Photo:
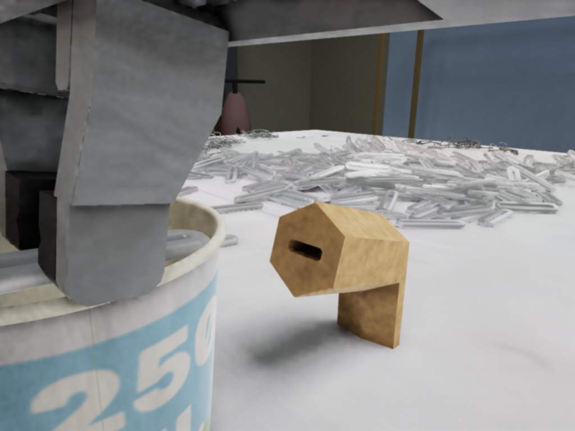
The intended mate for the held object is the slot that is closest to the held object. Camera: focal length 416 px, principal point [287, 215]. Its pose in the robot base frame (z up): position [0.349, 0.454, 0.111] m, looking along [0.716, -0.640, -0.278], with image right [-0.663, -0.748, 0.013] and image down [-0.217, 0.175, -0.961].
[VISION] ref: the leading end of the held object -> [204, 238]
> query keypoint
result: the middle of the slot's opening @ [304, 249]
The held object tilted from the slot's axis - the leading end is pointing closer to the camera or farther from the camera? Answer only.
closer

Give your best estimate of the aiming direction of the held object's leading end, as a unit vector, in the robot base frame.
[0.08, -0.99, -0.10]

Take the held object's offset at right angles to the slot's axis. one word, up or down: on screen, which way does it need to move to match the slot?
down

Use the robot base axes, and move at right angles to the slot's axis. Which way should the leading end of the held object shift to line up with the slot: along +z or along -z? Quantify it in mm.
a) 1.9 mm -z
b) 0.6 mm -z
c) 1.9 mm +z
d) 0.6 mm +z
a

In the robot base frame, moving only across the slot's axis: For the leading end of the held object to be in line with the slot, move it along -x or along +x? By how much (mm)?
0.1 mm -x

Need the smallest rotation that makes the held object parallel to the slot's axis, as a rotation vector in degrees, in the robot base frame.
[11, 1, 1]

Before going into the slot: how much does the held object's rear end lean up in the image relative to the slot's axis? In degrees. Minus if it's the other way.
-11

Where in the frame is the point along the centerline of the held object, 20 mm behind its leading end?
[133, 250]

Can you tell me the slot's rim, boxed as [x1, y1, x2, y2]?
[288, 239, 321, 261]

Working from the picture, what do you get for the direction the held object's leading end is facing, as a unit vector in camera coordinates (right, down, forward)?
[0.69, -0.10, 0.72]

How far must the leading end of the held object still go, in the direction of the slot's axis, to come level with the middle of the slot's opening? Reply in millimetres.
44.3 mm

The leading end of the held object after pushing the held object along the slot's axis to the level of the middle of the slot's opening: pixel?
[305, 244]

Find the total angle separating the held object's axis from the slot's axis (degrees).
11
